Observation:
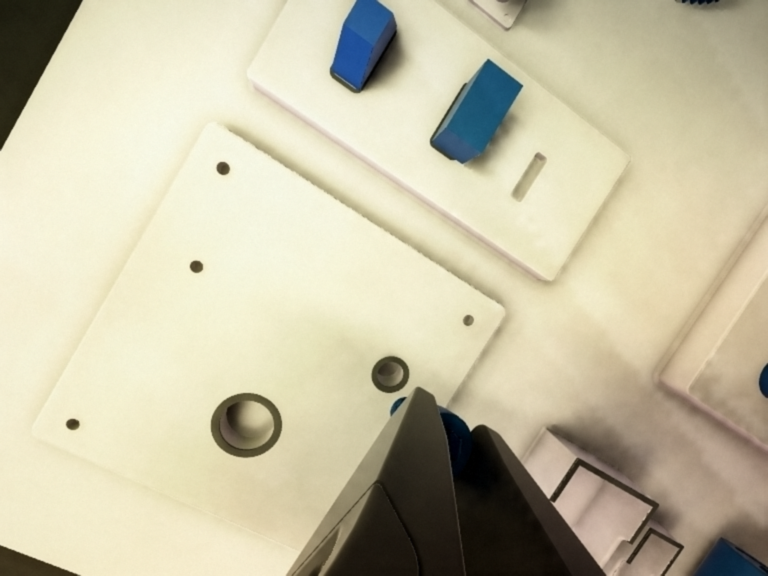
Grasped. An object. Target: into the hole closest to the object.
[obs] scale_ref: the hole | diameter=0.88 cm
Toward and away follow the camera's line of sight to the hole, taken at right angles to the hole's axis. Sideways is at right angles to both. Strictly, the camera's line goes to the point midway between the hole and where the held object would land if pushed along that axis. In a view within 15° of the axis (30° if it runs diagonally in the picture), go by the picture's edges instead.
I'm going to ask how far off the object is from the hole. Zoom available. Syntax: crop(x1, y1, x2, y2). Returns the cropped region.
crop(330, 320, 450, 440)
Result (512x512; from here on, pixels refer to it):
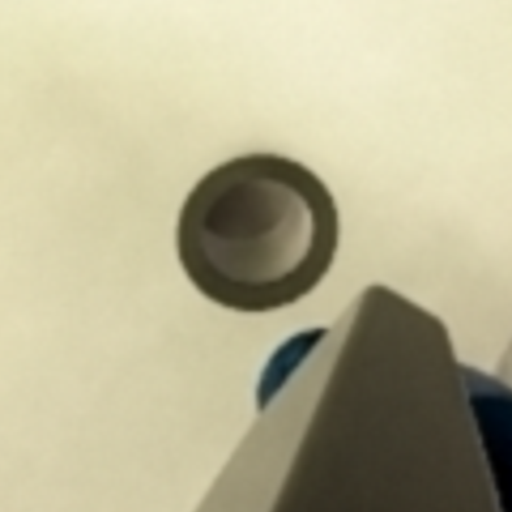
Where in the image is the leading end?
(317, 393)
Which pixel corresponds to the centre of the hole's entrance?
(258, 233)
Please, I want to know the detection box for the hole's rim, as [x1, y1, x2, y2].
[202, 179, 313, 287]
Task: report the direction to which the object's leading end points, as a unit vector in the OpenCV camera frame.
[-0.20, 0.10, 0.97]
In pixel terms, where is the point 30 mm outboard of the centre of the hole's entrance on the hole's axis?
(330, 419)
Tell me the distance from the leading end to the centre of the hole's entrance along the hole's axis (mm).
26.2
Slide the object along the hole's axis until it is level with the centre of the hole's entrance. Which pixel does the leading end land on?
(257, 237)
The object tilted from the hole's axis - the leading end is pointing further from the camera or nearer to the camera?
Further
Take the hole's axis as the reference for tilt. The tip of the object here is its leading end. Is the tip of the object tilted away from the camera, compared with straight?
Yes
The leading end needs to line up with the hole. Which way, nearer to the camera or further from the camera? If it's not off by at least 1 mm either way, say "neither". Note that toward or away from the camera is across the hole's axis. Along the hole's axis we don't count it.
neither
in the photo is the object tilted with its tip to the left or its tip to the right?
left
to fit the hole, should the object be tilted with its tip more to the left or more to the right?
right
